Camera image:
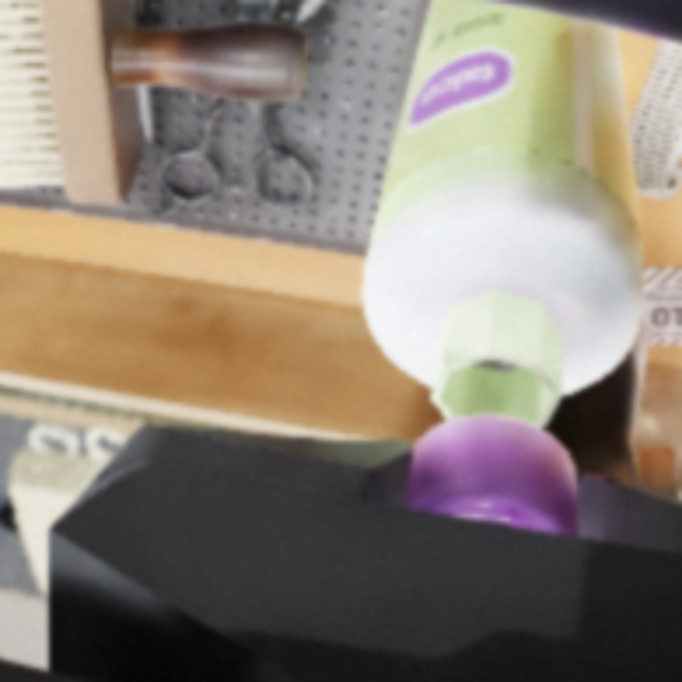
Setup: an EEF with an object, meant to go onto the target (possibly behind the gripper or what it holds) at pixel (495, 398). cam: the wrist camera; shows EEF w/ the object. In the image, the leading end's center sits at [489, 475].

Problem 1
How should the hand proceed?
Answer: Swing the object's tail end 7° to the far side, pivoting on its leading end. Then slide it straight on.

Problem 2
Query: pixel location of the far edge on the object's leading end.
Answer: [485, 530]

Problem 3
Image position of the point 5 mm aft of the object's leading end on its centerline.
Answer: [488, 498]

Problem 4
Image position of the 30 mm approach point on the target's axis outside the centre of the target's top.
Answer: [484, 548]

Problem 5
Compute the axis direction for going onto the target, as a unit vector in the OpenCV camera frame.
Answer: [0.07, -0.77, 0.64]

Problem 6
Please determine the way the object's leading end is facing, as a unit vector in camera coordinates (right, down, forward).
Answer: [0.06, -0.68, 0.73]

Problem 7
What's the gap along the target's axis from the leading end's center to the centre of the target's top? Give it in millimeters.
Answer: 15.9 mm

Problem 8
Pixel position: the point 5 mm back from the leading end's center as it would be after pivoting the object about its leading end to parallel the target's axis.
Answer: [487, 500]
